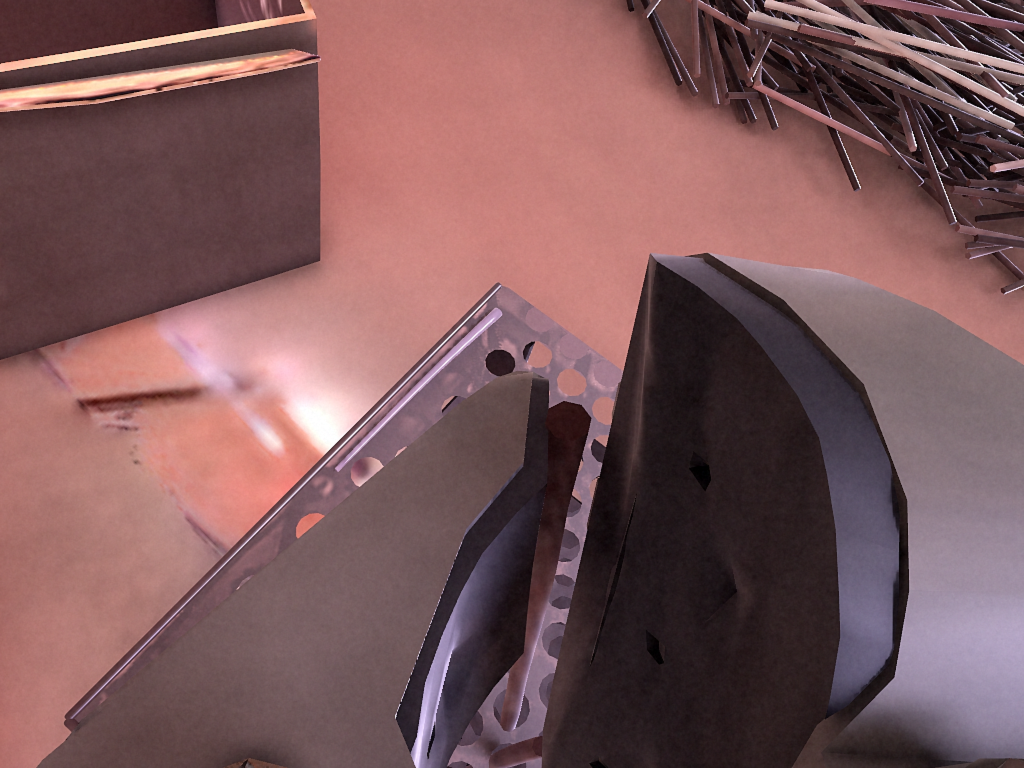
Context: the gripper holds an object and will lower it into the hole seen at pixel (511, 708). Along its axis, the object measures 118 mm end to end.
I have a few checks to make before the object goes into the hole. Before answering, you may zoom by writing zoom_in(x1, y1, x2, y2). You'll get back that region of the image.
zoom_in(410, 628, 550, 768)
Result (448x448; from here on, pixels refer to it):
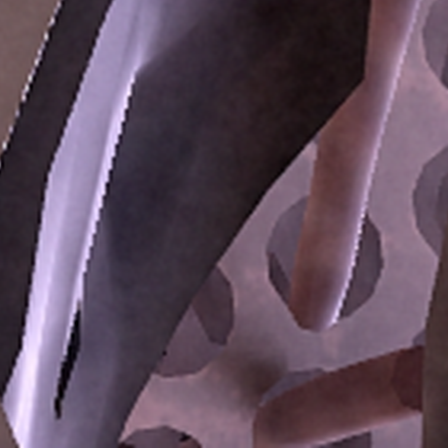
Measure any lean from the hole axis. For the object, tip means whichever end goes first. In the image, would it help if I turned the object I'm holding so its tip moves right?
No
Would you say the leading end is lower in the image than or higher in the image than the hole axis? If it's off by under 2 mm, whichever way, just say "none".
Lower
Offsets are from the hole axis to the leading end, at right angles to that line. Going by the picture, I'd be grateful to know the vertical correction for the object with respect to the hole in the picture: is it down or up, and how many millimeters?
Up, 4 mm
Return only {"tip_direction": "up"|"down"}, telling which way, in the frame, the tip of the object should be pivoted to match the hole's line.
{"tip_direction": "up"}
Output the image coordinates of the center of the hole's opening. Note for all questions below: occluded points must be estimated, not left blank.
(325,257)
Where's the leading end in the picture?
(314,304)
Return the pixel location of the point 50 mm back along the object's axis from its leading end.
(357,91)
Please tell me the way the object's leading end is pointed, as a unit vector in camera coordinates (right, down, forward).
[-0.04, 0.55, 0.83]
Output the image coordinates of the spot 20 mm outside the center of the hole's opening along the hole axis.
(380,230)
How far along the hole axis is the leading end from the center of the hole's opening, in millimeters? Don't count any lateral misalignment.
Hard to tell from nearly end-on: roughly 0 to 18 mm. A side view would settle it.
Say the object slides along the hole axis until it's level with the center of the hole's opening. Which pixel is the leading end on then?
(286,315)
